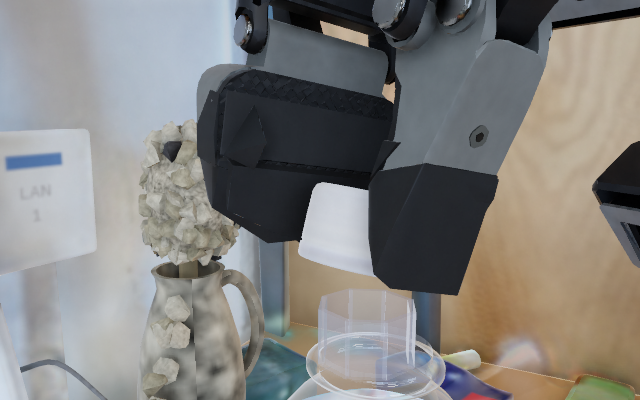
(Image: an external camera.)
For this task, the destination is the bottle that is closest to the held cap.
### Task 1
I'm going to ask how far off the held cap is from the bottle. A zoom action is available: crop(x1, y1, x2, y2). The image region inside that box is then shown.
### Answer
crop(250, 180, 460, 390)
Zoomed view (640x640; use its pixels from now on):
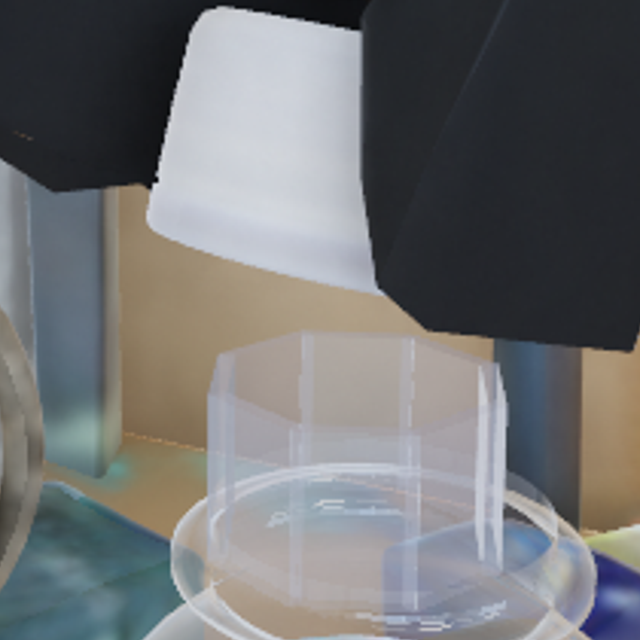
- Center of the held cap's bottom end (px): (334, 262)
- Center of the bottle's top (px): (356, 378)
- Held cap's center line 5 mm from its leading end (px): (347, 199)
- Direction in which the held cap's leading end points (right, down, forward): [-0.21, 0.98, 0.01]
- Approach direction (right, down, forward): [-0.01, 0.99, 0.17]
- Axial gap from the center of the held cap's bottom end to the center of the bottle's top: 0.99 cm
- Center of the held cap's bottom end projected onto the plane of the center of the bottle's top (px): (331, 385)
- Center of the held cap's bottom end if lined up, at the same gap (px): (358, 257)
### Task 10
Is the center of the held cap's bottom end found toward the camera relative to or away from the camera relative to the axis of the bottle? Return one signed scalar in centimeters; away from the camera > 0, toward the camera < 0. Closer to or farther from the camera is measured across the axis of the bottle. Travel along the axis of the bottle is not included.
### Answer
-0.16
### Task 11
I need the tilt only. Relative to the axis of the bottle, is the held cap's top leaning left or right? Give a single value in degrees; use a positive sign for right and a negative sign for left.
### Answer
11
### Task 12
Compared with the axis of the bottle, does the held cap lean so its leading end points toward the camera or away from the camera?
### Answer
Toward
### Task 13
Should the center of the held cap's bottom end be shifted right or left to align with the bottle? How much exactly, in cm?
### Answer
Right, 0.19 cm
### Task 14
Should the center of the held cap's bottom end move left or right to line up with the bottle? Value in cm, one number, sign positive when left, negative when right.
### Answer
-0.19
